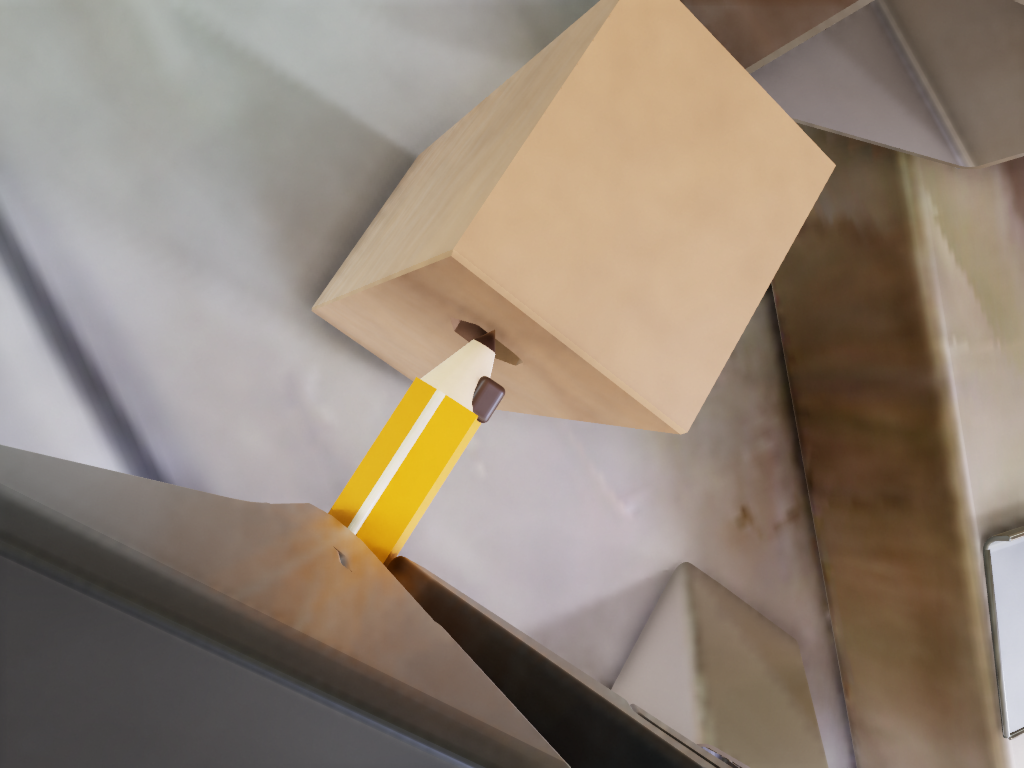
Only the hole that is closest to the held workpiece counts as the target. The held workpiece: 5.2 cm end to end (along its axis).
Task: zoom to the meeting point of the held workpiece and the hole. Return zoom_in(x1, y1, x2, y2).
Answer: zoom_in(290, 170, 710, 590)
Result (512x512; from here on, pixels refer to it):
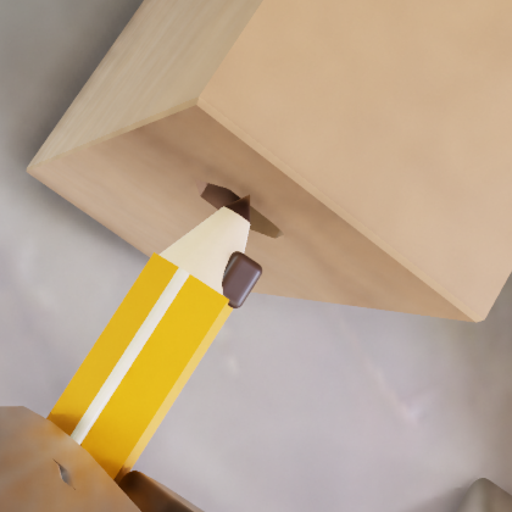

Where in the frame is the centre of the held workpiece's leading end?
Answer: (250, 194)

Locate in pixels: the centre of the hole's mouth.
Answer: (237, 209)

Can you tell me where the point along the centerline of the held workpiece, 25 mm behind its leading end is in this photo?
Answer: (111, 409)

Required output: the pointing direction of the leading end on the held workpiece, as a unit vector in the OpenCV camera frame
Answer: [0.53, -0.84, 0.09]

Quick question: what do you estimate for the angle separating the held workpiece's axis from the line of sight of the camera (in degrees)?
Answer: 82.4°

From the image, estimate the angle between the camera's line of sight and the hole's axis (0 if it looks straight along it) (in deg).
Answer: 76.6°

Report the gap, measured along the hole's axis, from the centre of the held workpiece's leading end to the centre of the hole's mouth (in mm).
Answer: 0.0 mm

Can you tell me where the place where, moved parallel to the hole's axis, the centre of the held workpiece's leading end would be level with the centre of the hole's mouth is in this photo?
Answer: (250, 194)

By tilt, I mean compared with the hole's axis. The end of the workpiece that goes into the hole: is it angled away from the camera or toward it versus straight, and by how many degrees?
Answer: Toward the camera, 6.9°

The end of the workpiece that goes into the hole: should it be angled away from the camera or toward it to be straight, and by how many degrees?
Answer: Away from the camera, 6.9°

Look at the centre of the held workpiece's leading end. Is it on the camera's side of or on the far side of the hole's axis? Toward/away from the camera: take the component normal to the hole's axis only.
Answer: camera's side

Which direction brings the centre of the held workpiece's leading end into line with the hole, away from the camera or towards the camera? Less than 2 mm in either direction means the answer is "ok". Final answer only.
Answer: away

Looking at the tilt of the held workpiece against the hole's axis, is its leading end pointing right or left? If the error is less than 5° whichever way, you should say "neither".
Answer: neither

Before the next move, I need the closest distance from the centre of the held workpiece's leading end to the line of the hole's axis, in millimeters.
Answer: 8.7 mm
